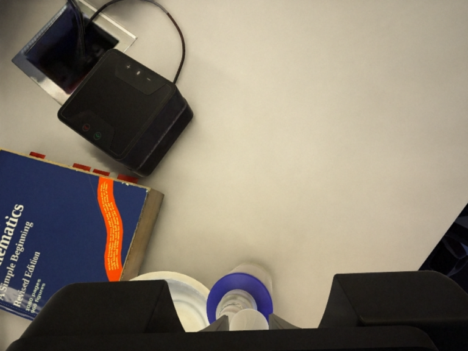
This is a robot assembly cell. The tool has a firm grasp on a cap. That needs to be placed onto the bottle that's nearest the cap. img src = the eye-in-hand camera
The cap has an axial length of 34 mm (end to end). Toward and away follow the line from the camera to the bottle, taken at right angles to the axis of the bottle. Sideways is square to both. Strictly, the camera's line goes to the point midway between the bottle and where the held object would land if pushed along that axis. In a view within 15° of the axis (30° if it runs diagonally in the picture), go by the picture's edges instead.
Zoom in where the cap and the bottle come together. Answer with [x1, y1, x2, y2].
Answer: [190, 221, 320, 351]
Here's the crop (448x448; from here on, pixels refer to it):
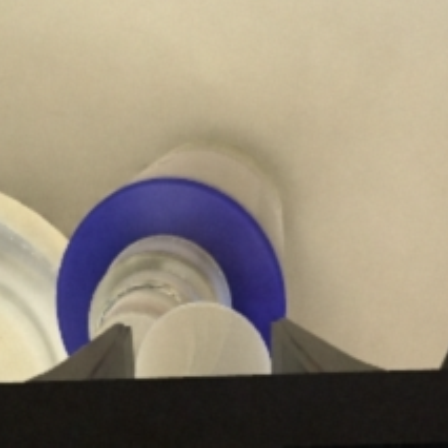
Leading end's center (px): (203, 372)
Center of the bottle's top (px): (134, 367)
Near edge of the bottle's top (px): (153, 315)
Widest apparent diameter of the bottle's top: 114 px
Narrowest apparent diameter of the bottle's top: 101 px
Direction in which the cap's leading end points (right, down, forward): [0.04, 0.13, 0.99]
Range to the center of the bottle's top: 18.4 cm
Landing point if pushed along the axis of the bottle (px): (204, 368)

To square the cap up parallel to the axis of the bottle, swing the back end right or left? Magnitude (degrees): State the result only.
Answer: 7.0° left

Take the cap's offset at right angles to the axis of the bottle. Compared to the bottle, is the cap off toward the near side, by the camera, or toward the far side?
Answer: Toward the near side, 5 mm.

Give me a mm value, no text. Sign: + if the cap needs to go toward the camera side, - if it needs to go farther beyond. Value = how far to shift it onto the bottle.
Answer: -5
